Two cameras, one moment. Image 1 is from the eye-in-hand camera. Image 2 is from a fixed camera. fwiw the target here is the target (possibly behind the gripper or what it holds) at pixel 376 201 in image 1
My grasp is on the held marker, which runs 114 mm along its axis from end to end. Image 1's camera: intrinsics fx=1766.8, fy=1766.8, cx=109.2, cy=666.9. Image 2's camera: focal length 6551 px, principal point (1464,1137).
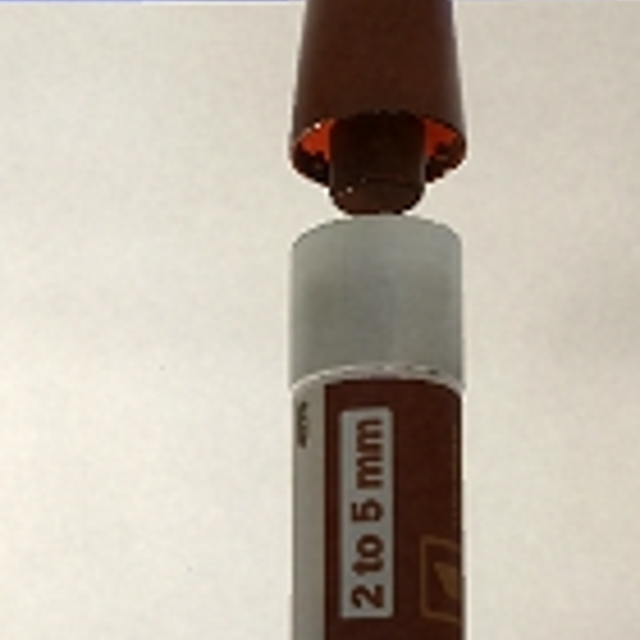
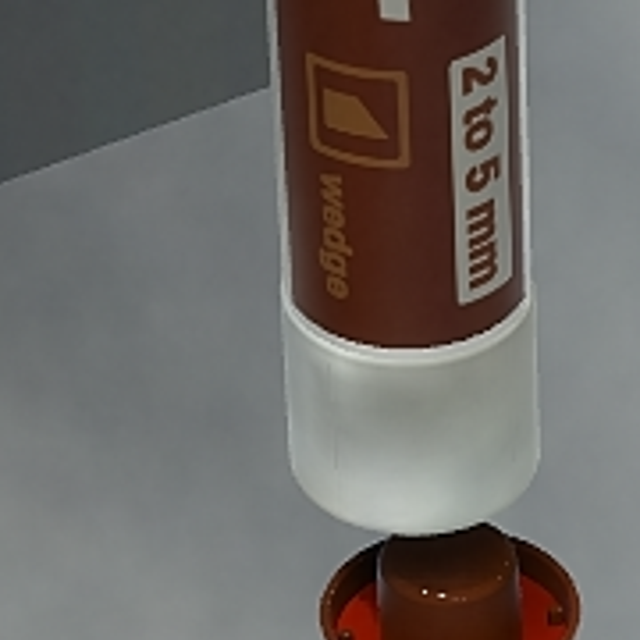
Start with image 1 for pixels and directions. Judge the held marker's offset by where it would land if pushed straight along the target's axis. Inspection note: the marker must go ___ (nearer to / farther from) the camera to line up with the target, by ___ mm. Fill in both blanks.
Farther from, 3.3 mm
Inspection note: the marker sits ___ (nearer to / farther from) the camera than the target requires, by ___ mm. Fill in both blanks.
Nearer to, 3.3 mm
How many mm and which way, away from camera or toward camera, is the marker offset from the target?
3.3 mm toward the camera.
